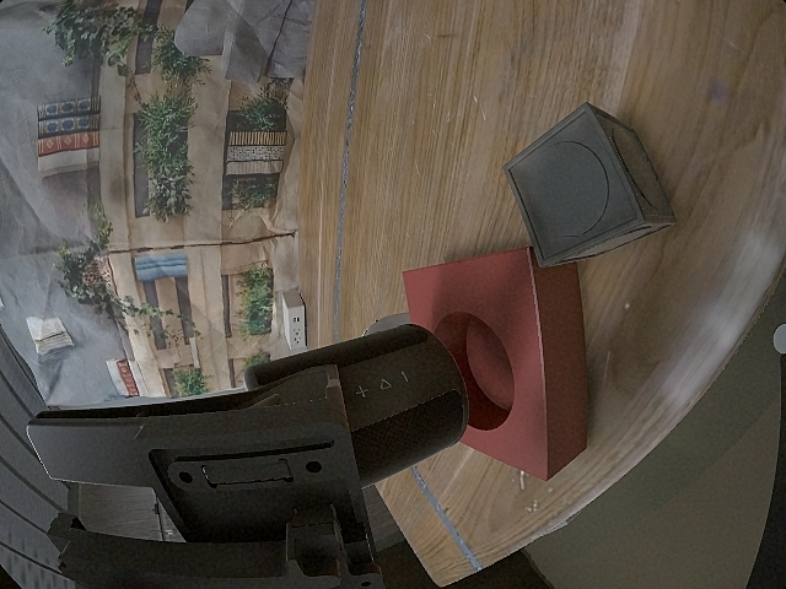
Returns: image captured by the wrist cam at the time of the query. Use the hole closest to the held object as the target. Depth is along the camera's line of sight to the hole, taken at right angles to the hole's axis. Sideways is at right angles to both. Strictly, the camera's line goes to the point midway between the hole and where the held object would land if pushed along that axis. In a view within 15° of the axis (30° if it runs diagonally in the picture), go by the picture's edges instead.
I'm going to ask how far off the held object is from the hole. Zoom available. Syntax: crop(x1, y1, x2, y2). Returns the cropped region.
crop(290, 240, 570, 520)
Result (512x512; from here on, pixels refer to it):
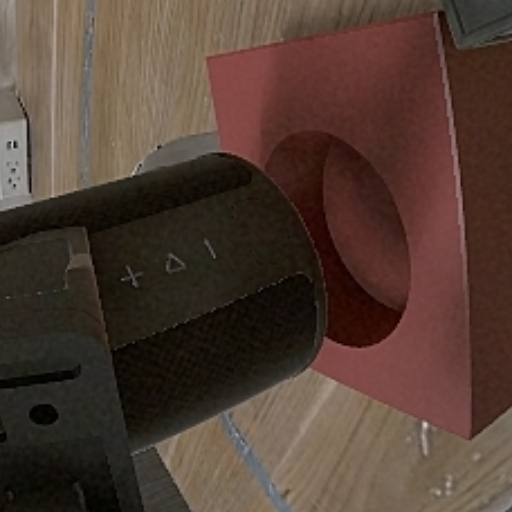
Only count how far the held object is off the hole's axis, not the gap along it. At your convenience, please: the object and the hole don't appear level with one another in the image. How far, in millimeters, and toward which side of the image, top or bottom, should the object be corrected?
Toward the bottom, 1.6 mm
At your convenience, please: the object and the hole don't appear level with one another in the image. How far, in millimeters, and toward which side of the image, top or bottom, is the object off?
Toward the top, 1.6 mm
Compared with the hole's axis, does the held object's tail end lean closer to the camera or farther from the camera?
closer
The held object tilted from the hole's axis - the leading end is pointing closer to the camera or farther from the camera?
farther
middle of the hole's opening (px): (326, 241)
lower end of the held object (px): (251, 265)
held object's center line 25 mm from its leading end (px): (188, 290)
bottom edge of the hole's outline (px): (364, 347)
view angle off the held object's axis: 59°
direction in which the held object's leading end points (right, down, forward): [0.85, -0.19, 0.50]
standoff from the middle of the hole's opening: 33.6 mm
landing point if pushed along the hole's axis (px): (327, 236)
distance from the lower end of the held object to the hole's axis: 2.3 mm
